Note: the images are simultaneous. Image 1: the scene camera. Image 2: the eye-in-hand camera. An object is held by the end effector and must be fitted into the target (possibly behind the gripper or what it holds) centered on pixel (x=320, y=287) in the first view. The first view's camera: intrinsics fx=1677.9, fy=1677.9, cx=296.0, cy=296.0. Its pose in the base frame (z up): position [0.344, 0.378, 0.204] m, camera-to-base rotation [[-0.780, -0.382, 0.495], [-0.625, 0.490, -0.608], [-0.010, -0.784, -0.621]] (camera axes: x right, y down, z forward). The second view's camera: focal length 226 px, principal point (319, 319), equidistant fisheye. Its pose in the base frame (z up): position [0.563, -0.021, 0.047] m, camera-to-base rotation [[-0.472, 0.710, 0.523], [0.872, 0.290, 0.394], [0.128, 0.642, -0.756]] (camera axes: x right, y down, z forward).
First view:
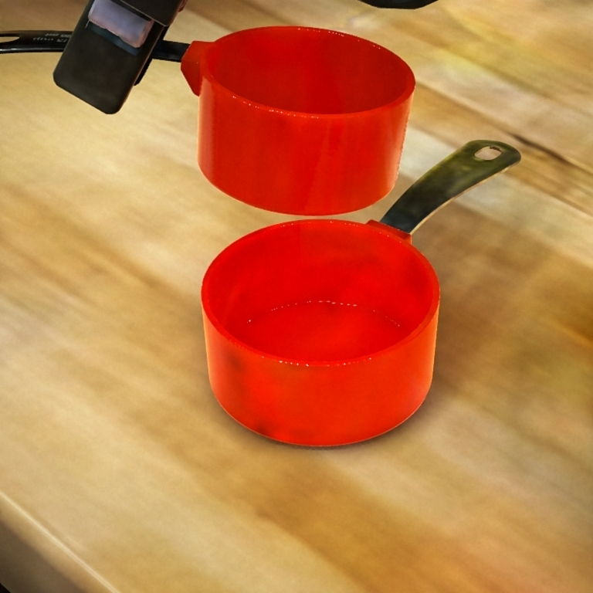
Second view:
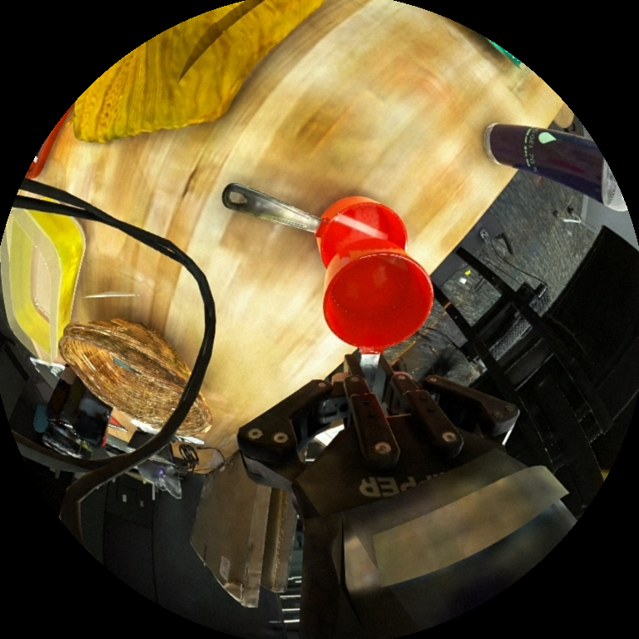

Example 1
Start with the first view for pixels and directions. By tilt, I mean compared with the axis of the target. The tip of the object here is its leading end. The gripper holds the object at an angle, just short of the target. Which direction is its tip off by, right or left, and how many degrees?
Left, 6 degrees
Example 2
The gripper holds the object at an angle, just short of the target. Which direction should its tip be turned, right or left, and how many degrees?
Right, 6 degrees
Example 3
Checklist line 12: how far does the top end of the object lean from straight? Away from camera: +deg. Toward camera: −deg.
7°
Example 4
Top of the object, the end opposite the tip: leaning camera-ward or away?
Away
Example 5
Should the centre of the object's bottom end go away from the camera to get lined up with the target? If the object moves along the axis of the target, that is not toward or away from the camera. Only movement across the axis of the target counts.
no
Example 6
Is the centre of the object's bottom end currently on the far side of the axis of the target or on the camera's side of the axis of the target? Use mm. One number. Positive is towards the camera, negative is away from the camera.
-10
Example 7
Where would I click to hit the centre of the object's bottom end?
(296, 169)
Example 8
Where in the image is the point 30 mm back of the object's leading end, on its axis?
(306, 76)
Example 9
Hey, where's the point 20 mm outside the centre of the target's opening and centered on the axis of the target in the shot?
(320, 235)
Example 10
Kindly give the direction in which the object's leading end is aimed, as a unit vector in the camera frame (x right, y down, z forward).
[-0.10, 0.85, 0.52]
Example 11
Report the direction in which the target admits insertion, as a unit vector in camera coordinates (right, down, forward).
[0.01, 0.78, 0.62]
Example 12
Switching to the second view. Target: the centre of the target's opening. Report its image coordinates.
(366, 247)
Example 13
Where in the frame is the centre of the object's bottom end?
(370, 281)
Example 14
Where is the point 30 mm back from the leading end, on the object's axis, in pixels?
(380, 305)
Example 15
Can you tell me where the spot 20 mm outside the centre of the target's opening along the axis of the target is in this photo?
(374, 258)
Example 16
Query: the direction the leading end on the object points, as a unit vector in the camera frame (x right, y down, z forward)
[0.00, -0.58, 0.82]
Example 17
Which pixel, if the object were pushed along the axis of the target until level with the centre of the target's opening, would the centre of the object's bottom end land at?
(355, 257)
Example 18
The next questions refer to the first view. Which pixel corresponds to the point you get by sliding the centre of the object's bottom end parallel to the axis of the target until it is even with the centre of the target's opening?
(297, 269)
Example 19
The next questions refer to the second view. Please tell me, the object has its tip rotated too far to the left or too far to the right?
Too far to the right.
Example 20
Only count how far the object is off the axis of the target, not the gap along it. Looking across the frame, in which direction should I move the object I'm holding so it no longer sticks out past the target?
To the right.
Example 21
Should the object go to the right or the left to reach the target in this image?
The right
